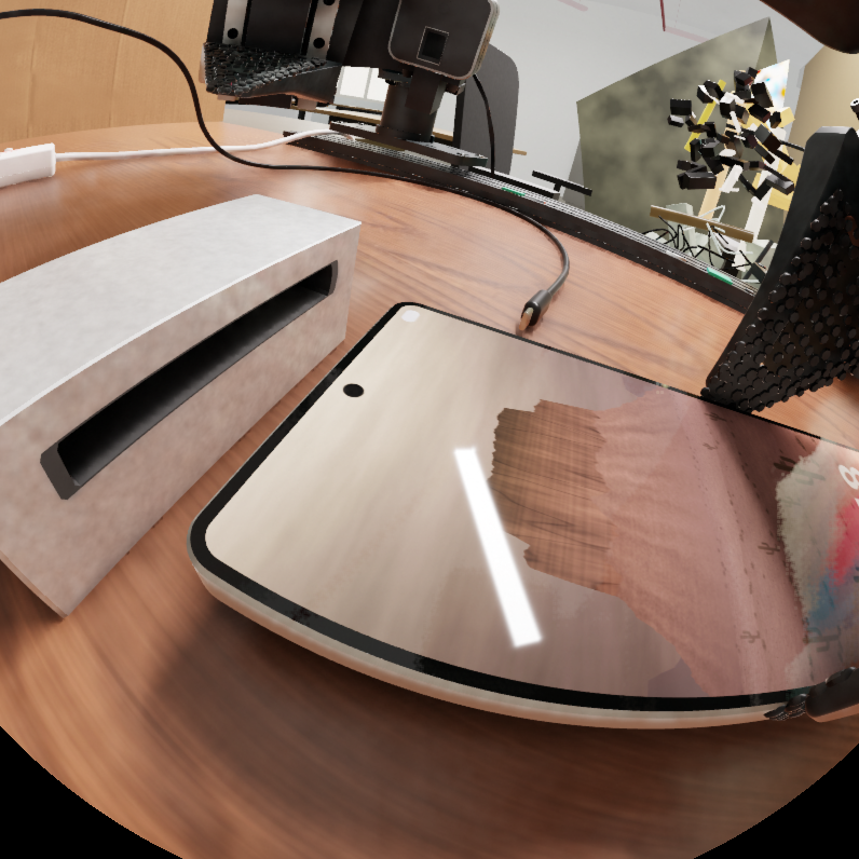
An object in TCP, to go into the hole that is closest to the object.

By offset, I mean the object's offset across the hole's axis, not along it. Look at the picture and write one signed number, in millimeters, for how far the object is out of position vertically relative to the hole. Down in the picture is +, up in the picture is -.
+1.5 mm
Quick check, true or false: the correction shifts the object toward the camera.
True
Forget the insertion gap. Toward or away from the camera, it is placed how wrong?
Too far away from the camera
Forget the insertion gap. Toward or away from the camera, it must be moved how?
Toward the camera
